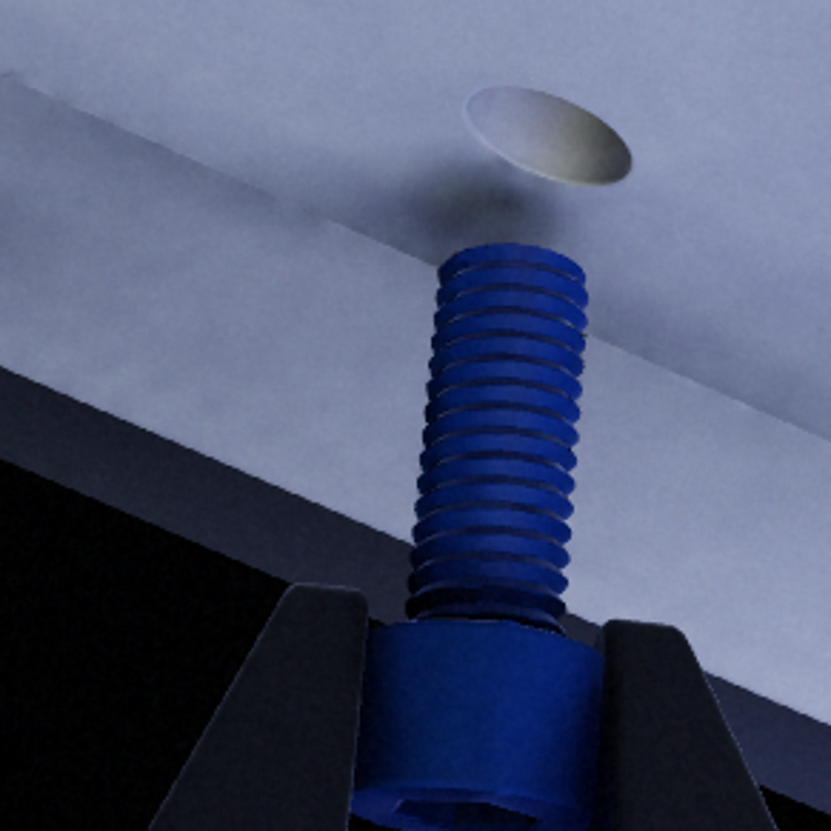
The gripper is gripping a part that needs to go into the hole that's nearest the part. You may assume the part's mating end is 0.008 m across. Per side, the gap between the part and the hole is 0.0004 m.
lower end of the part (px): [514, 276]
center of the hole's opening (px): [547, 139]
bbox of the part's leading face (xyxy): [438, 243, 590, 307]
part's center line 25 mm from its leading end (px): [473, 745]
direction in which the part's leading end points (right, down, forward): [0.09, -0.91, 0.39]
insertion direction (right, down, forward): [0.35, -0.86, 0.36]
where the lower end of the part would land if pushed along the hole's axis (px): [552, 181]
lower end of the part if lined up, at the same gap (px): [507, 237]
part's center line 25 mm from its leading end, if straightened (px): [337, 714]
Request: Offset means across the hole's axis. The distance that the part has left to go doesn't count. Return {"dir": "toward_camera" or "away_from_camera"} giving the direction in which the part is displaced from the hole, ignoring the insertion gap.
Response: {"dir": "away_from_camera"}
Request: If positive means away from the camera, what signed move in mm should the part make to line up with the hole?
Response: -4.4 mm
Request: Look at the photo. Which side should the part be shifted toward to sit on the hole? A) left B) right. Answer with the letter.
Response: A
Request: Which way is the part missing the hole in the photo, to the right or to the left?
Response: It's missing it to the right.
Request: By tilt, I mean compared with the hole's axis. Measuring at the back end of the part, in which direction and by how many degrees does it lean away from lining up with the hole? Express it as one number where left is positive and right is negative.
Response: -15°
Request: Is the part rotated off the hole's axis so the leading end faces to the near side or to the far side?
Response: far side
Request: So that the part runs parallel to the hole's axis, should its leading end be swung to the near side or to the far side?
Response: near side
